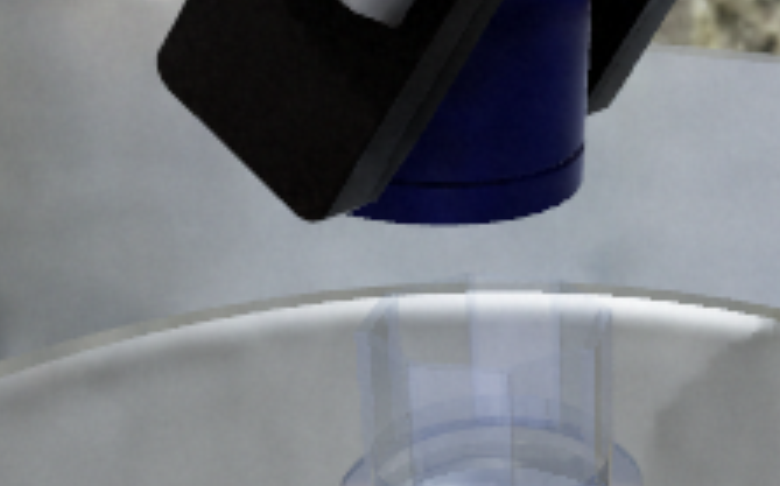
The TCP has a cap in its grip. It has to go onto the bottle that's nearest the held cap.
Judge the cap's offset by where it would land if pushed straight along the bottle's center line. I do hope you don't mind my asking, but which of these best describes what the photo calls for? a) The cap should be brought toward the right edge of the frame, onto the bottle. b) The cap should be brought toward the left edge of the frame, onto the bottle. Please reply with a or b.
a

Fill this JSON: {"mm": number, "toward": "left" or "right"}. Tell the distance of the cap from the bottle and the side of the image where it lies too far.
{"mm": 5.3, "toward": "left"}

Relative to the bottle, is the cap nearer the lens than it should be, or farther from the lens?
Farther

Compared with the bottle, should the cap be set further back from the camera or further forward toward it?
Further forward

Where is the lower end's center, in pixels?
x=428, y=166

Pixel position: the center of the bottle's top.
x=486, y=319

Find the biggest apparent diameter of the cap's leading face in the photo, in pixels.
319

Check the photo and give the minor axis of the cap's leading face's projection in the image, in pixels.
111

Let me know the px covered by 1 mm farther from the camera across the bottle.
4.0

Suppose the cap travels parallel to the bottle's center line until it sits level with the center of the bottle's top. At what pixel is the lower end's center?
x=434, y=292

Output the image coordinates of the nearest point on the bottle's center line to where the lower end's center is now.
x=482, y=190
